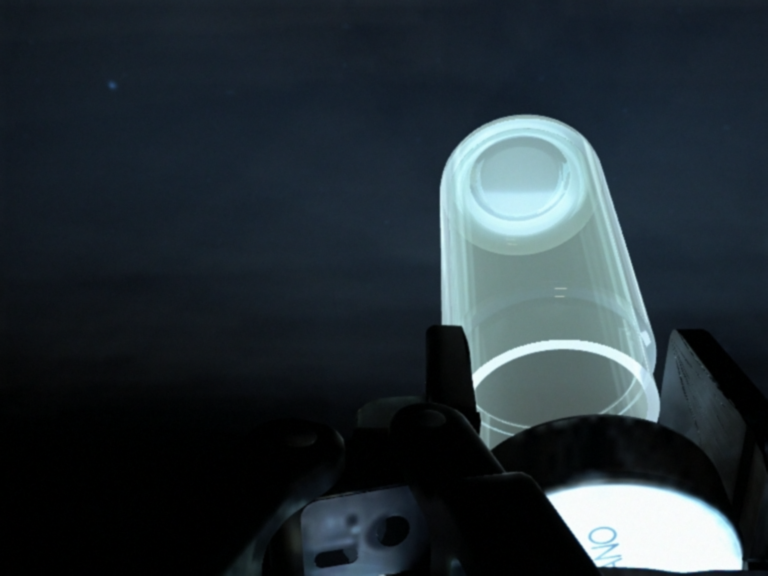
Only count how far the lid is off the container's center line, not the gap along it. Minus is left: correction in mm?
-2.9 mm

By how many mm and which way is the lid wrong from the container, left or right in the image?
2.9 mm right

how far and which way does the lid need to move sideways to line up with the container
2.9 mm left

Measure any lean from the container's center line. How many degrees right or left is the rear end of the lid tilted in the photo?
2° right.

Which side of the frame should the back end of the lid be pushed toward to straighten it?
Left

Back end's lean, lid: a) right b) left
a

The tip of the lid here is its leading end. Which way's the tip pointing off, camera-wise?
Away from the camera.
